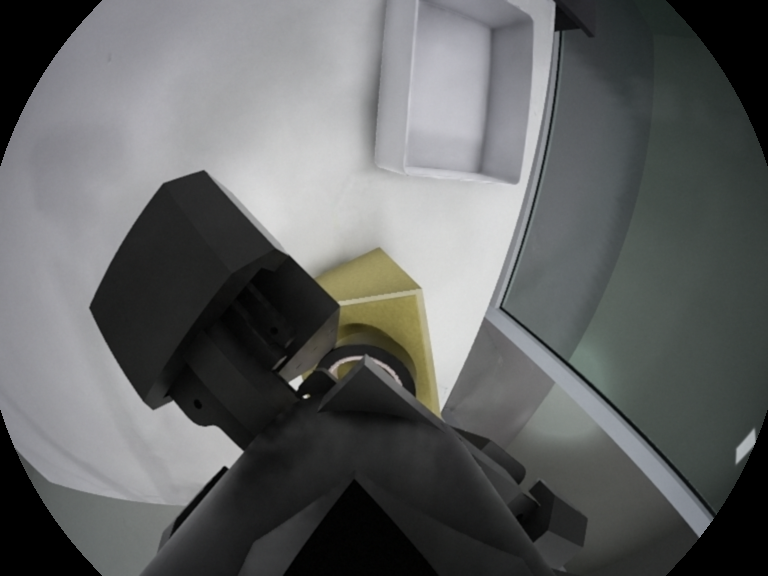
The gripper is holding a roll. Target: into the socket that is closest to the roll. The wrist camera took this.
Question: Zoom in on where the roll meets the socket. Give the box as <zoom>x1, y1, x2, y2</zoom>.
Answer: <zoom>270, 280, 470, 480</zoom>
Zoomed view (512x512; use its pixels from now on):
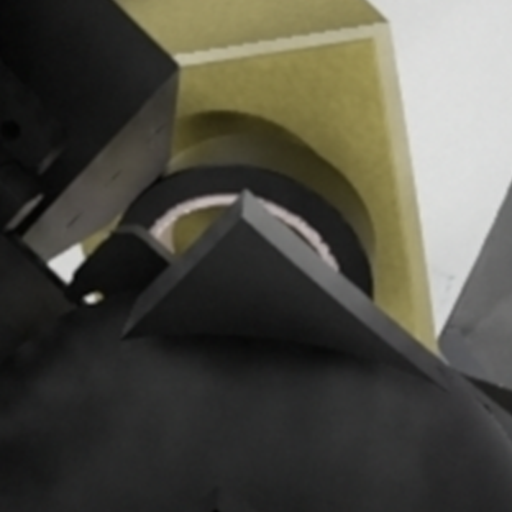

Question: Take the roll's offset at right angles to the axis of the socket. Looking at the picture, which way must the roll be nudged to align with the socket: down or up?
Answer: Up

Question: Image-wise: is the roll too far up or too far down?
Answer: Too far down

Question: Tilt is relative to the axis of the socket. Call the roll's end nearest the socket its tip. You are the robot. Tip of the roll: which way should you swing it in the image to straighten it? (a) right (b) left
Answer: a

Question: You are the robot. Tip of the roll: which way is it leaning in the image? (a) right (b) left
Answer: b

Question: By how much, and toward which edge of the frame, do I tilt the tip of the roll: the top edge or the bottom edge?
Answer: 2.2° toward the bottom edge
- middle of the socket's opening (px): (231, 228)
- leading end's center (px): (254, 247)
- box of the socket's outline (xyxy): [121, 110, 351, 333]
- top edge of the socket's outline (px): (228, 110)
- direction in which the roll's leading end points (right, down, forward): [0.13, -0.14, 0.98]
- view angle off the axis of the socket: 29.2°
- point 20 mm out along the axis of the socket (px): (199, 263)
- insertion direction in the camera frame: [0.24, -0.10, 0.97]
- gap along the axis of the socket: 4 mm
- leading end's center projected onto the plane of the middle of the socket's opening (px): (259, 241)
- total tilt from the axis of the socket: 6.5°
